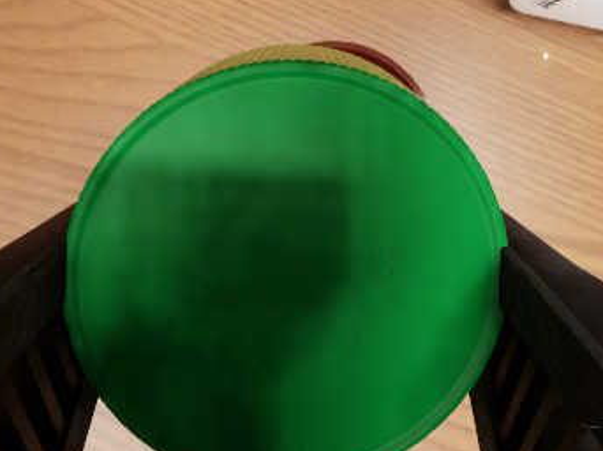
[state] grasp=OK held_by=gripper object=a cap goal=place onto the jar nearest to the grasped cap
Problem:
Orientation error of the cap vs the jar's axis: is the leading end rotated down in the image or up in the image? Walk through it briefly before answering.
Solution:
Leading end at (294, 209)
20 mm back along its center line: (291, 266)
If it were straight, that would be at (294, 223)
The difference has a component of 44.8 px down in the image
At about 6.86 px/mm, that's 44.8 / 6.86 = 6.5 mm
Its tail end leans asin(6.5 / 20) = 19° that way, so its leading end points up in the image
So: Up

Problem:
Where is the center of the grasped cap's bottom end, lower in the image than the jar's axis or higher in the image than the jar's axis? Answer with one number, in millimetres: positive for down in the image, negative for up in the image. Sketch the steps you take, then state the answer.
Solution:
Leading end at (294, 209), jar at (335, 142)
Gap along the axis ≈ 27.8 mm
Pushed straight on, it lands at (294, 198)
Its miss has a component of 55.9 px down in the image
Scale that way ≈ 3.84 px/mm
Offset = 55.9 / 3.84 = 14.6 mm
So: 14.6
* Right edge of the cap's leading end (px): (457, 209)
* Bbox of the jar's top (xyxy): [228, 41, 439, 258]
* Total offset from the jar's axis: 18.3 mm
